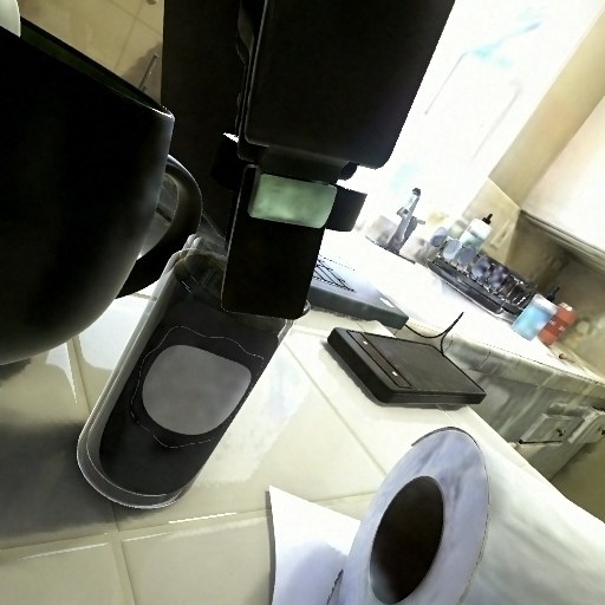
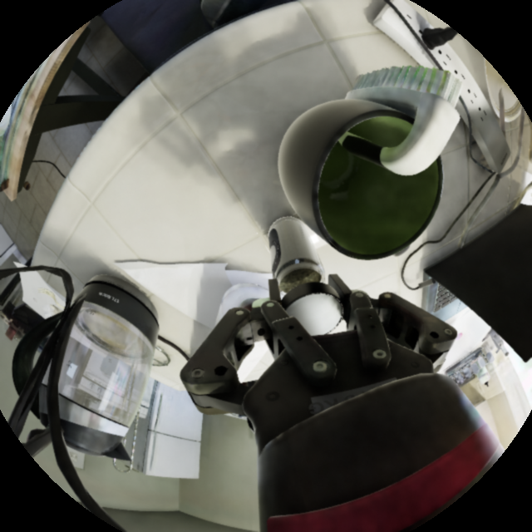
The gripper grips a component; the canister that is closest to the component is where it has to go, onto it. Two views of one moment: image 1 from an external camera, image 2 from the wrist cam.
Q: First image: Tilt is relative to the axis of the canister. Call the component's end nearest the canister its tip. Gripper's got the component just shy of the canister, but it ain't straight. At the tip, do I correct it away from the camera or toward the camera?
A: Toward
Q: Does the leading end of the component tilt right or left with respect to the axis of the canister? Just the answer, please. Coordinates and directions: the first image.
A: right
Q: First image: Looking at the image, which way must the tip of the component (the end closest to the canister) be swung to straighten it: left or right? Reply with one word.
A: left
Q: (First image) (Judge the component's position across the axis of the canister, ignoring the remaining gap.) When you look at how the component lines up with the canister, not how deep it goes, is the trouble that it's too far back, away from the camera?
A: Yes
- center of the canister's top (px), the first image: (238, 282)
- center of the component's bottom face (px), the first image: (283, 201)
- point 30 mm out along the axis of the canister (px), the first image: (286, 198)
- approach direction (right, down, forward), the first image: [-0.51, 0.81, 0.29]
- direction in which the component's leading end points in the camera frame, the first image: [-0.37, 0.87, 0.33]
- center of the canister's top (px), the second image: (300, 281)
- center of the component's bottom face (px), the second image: (309, 307)
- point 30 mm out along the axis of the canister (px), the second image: (307, 309)
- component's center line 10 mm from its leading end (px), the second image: (312, 317)
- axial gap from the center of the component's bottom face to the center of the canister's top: 28.4 mm
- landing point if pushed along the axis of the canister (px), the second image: (302, 281)
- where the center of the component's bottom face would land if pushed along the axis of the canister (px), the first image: (238, 279)
